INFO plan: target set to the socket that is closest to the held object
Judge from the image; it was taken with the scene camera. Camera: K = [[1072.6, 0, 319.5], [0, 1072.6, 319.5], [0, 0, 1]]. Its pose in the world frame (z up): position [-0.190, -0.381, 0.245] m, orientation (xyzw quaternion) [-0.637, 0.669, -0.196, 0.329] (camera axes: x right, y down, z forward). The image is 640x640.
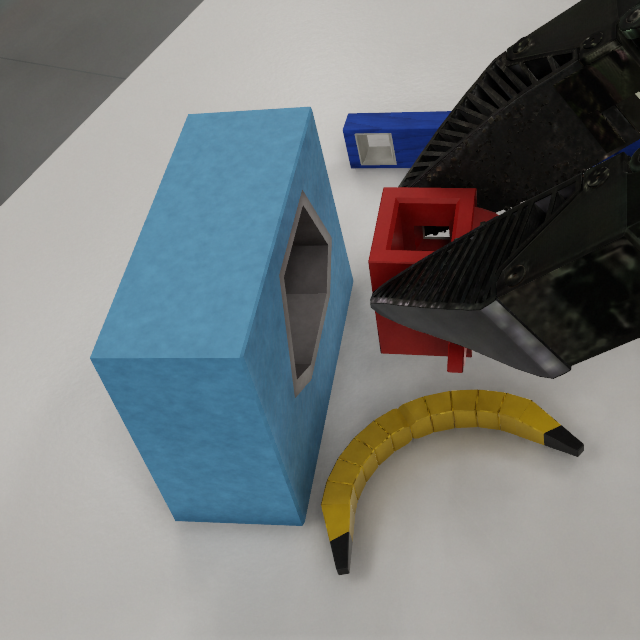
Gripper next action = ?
Swing the held object's rear end 3° toward the top of the picture and 2° toward the viewer, pivoting on its leading end. Move the held object 3.5 mm toward the bottom of the picture and 11.8 mm away from the viewer. Then push it straight in.

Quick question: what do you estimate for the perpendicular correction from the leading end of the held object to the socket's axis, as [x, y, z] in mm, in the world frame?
[5.9, -0.8, -10.8]

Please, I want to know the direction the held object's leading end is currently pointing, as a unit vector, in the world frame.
[0.15, 0.99, 0.06]

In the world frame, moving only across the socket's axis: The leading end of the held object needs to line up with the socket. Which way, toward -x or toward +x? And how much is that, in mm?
+x, 5.9 mm

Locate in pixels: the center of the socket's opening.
(306, 285)

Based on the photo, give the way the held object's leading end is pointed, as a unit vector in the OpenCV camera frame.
[-0.98, -0.04, 0.21]

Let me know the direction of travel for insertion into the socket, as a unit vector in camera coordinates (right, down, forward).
[-0.97, 0.01, 0.25]

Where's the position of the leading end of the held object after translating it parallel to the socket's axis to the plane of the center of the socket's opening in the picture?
(294, 273)
